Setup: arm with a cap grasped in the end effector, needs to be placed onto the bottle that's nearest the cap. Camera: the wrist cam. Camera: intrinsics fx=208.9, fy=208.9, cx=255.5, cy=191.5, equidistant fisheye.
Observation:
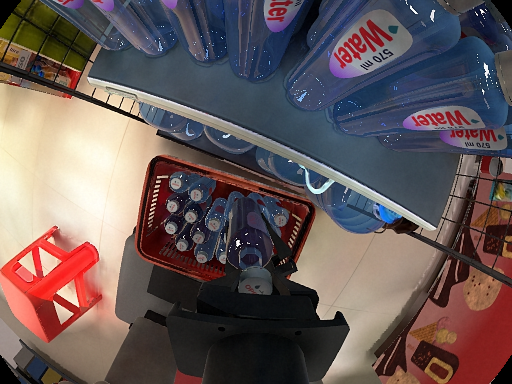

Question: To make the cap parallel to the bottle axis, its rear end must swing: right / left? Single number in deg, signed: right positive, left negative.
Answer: 4.8
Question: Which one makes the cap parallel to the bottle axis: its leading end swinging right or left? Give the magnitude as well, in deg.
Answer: 4.8° left
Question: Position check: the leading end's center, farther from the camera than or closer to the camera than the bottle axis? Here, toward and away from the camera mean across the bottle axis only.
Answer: Farther
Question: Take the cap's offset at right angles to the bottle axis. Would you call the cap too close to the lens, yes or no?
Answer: No
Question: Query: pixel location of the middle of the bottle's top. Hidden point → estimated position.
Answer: (250, 262)
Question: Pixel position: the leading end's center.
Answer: (255, 279)
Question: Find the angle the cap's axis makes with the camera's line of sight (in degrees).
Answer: 33.5
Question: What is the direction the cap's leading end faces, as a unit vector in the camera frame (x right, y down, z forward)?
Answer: [0.01, -0.17, 0.99]
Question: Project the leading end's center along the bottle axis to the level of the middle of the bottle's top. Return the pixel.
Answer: (253, 264)
